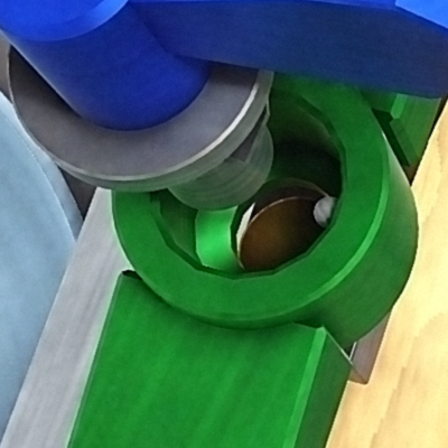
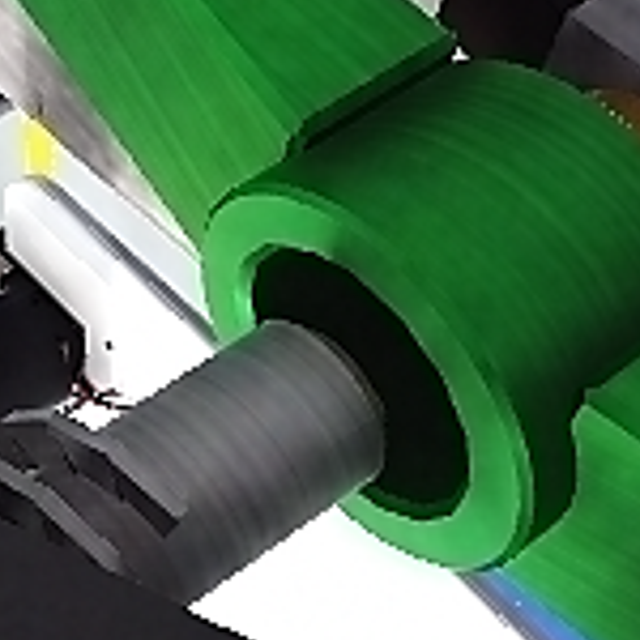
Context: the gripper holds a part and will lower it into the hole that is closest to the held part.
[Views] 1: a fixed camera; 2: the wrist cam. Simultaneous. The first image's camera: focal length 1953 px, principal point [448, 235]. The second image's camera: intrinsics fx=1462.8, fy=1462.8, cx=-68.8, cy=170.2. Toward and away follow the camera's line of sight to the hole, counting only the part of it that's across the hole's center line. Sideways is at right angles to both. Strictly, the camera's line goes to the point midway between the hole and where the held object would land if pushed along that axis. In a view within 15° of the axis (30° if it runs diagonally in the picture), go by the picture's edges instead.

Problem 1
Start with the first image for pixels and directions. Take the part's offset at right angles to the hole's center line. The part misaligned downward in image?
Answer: No
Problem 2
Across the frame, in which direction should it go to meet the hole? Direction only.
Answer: right
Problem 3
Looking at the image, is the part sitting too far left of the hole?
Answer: Yes
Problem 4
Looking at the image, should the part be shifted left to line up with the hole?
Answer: No
